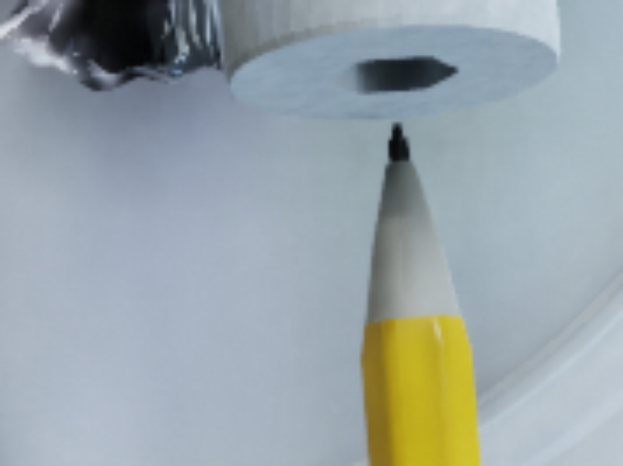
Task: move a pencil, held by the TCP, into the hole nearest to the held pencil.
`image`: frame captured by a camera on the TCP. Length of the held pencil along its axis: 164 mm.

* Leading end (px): (396, 124)
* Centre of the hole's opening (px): (393, 75)
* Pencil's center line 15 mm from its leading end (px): (414, 344)
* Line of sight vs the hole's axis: 74.0°
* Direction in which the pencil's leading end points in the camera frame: [-0.08, -1.00, 0.04]
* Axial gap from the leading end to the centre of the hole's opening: 0.7 mm
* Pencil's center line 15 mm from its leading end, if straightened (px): (413, 342)
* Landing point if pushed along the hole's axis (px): (396, 114)
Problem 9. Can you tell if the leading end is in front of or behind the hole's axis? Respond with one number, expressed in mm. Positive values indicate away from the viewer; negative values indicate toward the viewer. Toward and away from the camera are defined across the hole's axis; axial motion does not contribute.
9.5
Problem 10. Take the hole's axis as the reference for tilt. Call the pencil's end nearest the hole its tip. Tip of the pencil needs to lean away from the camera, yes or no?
Yes
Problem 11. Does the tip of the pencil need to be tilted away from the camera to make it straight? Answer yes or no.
yes
